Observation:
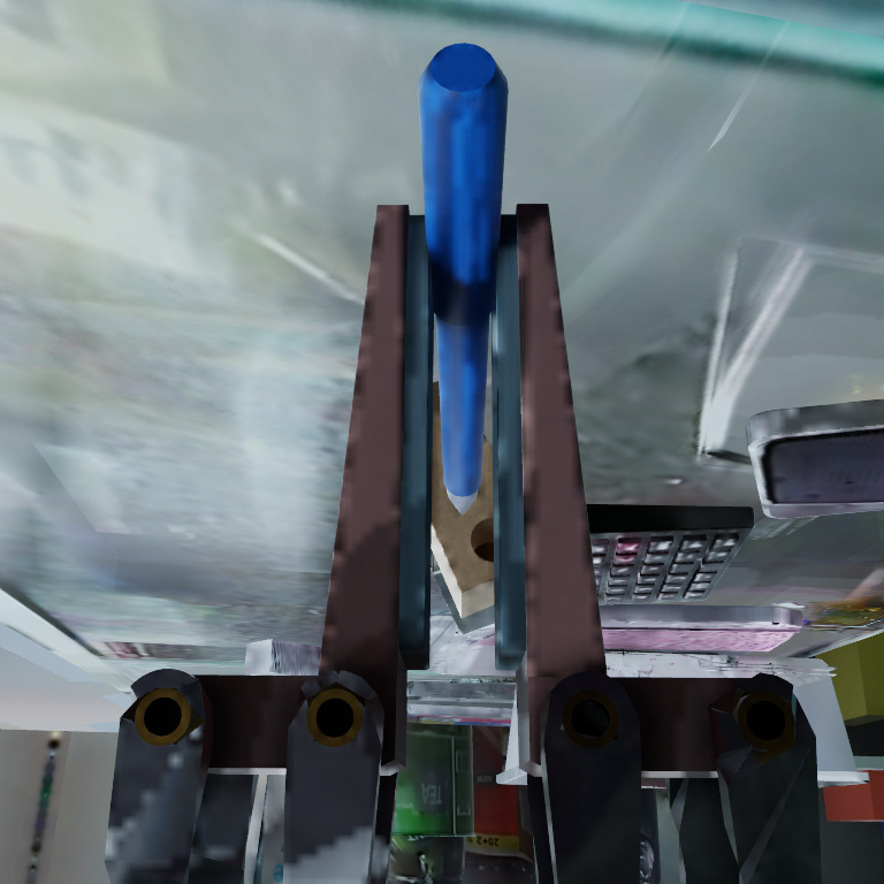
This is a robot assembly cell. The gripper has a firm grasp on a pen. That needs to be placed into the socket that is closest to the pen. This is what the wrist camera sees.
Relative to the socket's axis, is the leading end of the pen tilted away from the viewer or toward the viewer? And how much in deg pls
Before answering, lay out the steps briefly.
Leading end at [462, 513]
50 mm back along its center line: [462, 425]
If it were straight, that would be at [462, 432]
The difference has a component of 7.5 px away from the viewer
At about 4.77 px/mm, that's 7.5 / 4.77 = 1.6 mm
Its tail end leans asin(1.6 / 50) = 2° that way, so its leading end points toward the viewer
Answer: Toward, 2°
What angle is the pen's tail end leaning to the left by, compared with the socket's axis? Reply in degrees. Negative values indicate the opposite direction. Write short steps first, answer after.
Leading end at [462, 513]
50 mm back along its center line: [462, 425]
If it were straight, that would be at [462, 432]
The difference has a component of 0.1 px to the left
At about 5.19 px/mm, that's 0.1 / 5.19 = 0.0 mm
Its tail end leans asin(0.0 / 50) = 0° that way
Answer: 0
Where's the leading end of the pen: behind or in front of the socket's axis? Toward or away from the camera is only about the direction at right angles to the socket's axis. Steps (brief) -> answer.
Leading end at [462, 513], socket at [493, 539]
Gap along the axis ≈ 38.9 mm
Pushed straight in, it lands at [462, 556]
Its miss has a component of 18.5 px toward the viewer
Scale that way ≈ 3.46 px/mm
Offset = 18.5 / 3.46 = 5.3 mm
Answer: In front
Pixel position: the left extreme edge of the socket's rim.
[470, 538]
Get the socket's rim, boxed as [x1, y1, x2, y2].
[470, 517, 516, 561]
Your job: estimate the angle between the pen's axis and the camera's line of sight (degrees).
20°
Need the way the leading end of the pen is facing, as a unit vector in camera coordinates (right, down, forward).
[0.02, 0.41, 0.91]
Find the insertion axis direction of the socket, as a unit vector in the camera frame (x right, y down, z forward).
[0.02, 0.38, 0.93]
